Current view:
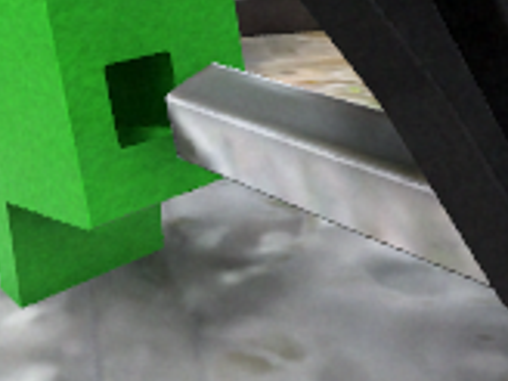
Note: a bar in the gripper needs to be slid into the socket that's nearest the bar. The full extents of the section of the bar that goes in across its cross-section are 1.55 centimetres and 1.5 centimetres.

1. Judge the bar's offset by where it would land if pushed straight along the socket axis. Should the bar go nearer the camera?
Yes
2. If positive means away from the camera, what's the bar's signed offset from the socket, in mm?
+6 mm
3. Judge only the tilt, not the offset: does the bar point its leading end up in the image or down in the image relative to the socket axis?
up
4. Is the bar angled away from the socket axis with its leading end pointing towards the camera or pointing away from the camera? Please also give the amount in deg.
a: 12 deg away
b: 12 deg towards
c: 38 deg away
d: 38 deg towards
b
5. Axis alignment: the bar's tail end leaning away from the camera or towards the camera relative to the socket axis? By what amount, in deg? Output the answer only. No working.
away, 12 deg
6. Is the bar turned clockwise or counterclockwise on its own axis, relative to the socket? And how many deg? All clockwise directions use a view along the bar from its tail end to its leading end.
counterclockwise, 15 deg
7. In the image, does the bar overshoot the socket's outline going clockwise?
No.
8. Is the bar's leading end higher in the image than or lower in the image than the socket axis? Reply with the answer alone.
lower
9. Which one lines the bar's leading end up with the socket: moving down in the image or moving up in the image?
up
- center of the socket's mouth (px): (145, 98)
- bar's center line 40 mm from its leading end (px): (372, 173)
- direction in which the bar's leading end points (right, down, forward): [-0.72, -0.29, 0.64]
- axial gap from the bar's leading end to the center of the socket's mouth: 8 mm
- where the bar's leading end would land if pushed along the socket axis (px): (168, 108)
